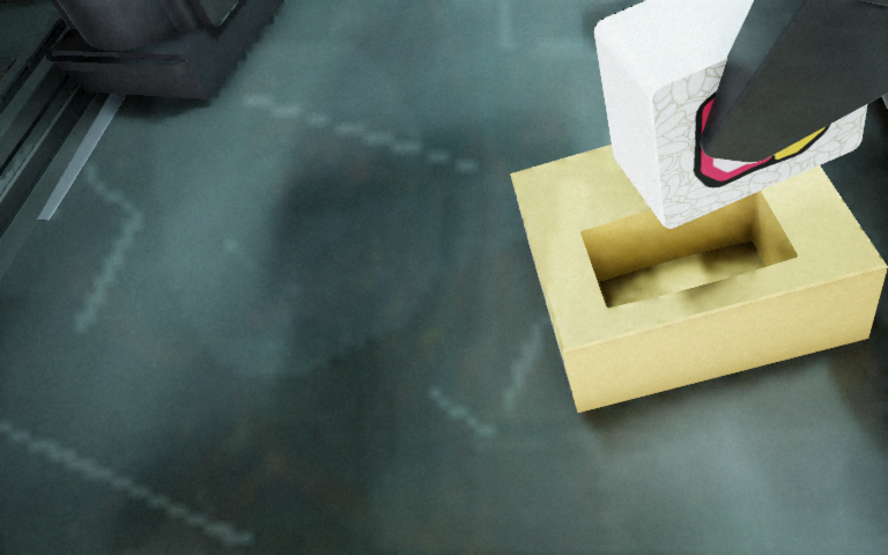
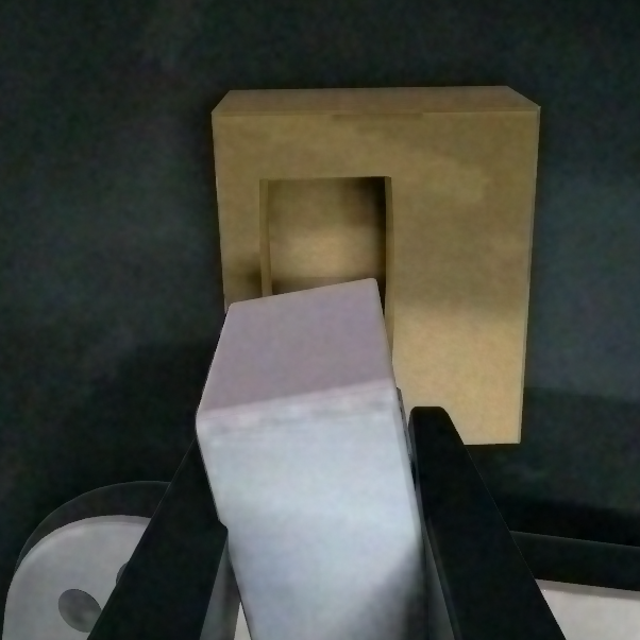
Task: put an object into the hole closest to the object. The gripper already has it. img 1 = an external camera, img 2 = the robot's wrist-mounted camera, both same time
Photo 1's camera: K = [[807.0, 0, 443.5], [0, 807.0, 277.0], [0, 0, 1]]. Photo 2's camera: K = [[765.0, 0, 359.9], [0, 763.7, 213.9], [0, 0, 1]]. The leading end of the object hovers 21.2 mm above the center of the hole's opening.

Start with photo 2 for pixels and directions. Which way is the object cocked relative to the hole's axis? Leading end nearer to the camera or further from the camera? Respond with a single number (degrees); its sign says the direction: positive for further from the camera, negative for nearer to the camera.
1

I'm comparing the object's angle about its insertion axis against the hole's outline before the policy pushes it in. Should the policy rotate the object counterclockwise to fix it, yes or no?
No.

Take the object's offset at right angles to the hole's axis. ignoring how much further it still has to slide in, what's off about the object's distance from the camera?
it's too far

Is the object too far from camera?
Yes
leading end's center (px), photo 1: (731, 155)
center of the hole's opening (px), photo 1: (683, 243)
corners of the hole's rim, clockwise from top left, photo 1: (579, 230), (754, 180), (800, 258), (607, 310)
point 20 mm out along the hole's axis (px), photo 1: (680, 172)
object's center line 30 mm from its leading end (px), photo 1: (730, 11)
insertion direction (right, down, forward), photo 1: [0.25, 0.61, 0.75]
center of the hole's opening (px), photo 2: (328, 285)
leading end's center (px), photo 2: (327, 402)
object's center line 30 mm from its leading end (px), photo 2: (328, 550)
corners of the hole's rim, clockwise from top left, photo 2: (256, 178), (394, 176), (393, 383), (267, 387)
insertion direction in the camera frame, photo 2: [-0.04, -0.30, 0.95]
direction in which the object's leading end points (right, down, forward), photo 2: [-0.05, -0.28, 0.96]
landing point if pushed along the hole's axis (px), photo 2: (327, 335)
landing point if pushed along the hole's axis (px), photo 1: (729, 232)

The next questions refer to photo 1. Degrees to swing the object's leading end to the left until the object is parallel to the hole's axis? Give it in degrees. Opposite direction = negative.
1

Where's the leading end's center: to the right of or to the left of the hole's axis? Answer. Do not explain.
right
